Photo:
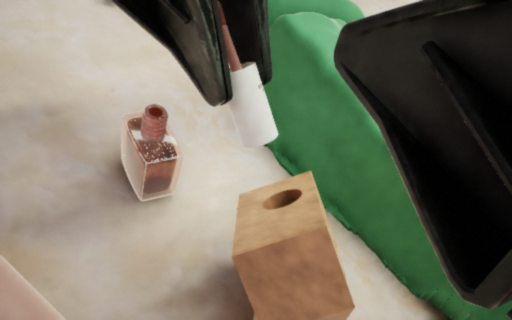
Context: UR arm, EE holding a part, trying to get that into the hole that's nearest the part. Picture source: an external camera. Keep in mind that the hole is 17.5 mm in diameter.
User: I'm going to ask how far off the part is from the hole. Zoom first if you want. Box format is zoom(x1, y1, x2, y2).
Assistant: zoom(100, 0, 390, 290)
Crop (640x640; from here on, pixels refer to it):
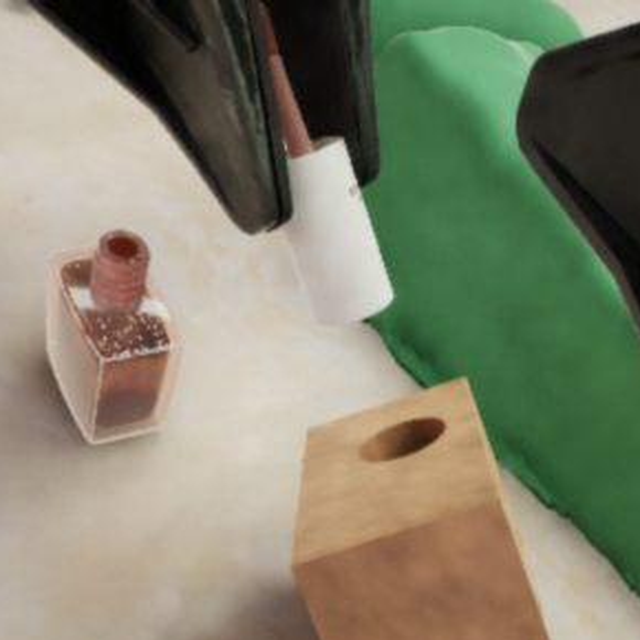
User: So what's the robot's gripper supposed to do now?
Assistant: Swing the part's back end 3° farther from the camera, pivoting on its leading end. Shift the part 5 mm closer to the camera. Then guide it straight in.
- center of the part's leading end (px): (354, 311)
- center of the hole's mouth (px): (401, 439)
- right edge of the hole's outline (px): (445, 423)
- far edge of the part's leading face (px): (350, 300)
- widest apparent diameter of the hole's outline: 94 px
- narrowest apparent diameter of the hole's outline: 33 px
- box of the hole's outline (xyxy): [357, 417, 446, 462]
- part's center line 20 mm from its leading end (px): (320, 210)
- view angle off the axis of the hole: 70°
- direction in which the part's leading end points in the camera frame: [0.31, 0.90, 0.31]
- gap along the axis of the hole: 25 mm
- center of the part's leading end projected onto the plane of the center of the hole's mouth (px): (398, 430)
